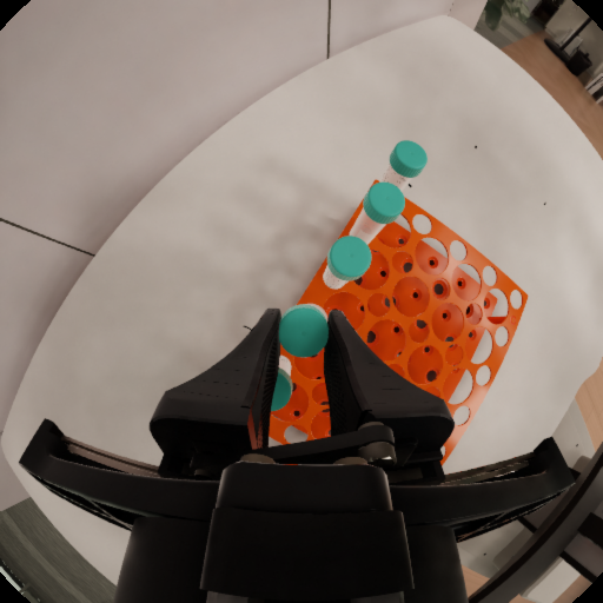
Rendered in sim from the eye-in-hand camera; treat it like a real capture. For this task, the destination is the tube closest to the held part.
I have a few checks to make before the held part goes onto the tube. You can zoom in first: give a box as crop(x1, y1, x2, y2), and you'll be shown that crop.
crop(250, 270, 370, 390)
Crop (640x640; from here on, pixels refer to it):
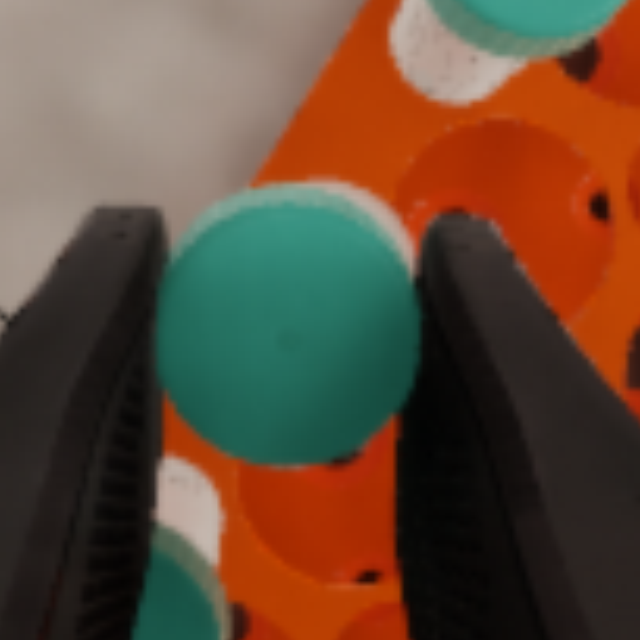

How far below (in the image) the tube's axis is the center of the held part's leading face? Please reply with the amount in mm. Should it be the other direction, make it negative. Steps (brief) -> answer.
Leading end at (285, 314), tube at (320, 277)
Gap along the axis ≈ 7.6 mm
Pushed straight on, it lands at (284, 312)
Its miss has a component of 35.4 px down in the image
Scale that way ≈ 11.64 px/mm
Offset = 35.4 / 11.64 = 3.0 mm
Final answer: +3.0

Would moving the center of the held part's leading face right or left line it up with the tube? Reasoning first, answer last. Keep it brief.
Leading end at (285, 314), tube at (320, 277)
Gap along the axis ≈ 7.6 mm
Pushed straight on, it lands at (284, 312)
Its miss has a component of 36.3 px left
Scale that way ≈ 11.65 px/mm
Offset = 36.3 / 11.65 = 3.1 mm
Final answer: Right

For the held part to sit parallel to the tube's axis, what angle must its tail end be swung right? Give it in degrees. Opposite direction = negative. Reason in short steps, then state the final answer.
Leading end at (285, 314)
10 mm back along its center line: (287, 338)
If it were straight, that would be at (286, 317)
The difference has a component of 0.2 px right
At about 13.51 px/mm, that's 0.2 / 13.51 = 0.0 mm
Its tail end leans asin(0.0 / 10) = 0° that way
Final answer: 0

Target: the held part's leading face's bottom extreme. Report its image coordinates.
(285, 441)

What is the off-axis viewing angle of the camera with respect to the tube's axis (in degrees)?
2 deg

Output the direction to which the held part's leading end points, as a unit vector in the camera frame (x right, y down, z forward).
[0.00, -0.08, 1.00]

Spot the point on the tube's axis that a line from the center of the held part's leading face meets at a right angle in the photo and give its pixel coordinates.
(324, 276)
